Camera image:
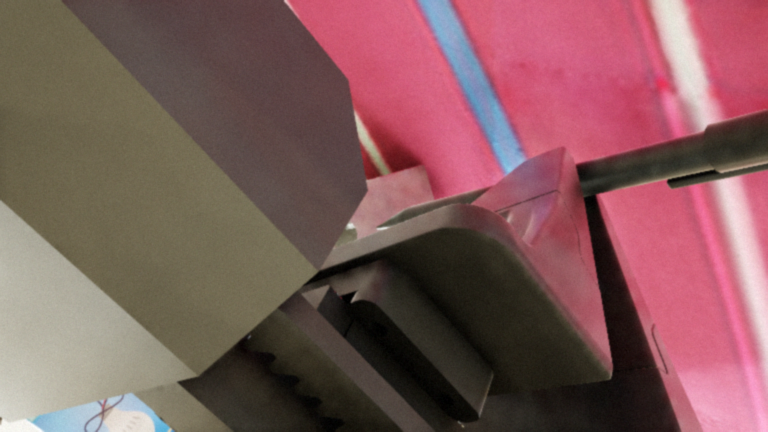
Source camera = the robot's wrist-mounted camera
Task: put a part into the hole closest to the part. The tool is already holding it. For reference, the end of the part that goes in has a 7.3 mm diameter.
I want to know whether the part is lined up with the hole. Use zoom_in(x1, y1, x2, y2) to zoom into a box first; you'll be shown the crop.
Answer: zoom_in(290, 160, 420, 290)
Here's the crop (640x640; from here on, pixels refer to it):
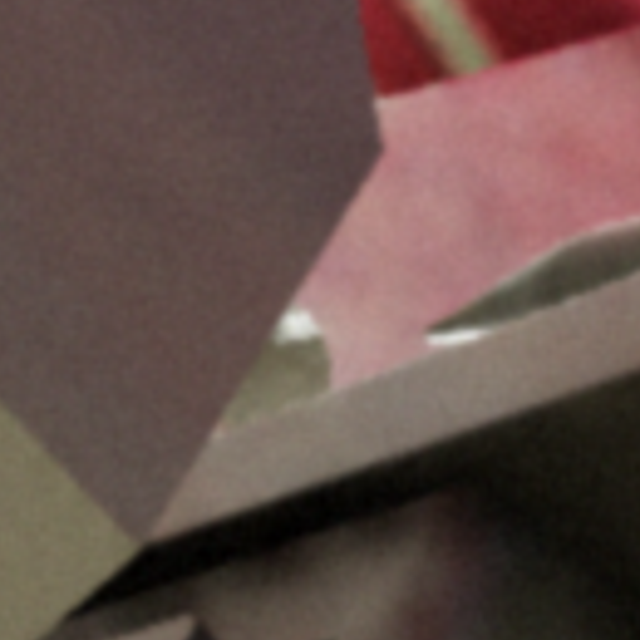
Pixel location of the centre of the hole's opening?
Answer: (267, 368)
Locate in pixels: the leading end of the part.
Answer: (429, 335)
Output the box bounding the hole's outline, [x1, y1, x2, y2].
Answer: [201, 294, 331, 442]
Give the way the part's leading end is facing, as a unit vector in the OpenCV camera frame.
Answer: [-0.62, 0.16, 0.77]
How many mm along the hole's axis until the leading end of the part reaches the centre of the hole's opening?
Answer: 13.4 mm
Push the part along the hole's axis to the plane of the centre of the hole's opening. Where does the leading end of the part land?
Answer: (314, 359)
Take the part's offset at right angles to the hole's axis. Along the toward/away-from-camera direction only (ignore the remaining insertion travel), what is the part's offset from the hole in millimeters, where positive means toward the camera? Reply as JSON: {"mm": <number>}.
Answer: {"mm": -3.4}
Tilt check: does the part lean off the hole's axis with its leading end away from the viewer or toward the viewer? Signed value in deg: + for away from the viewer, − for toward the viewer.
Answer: -6
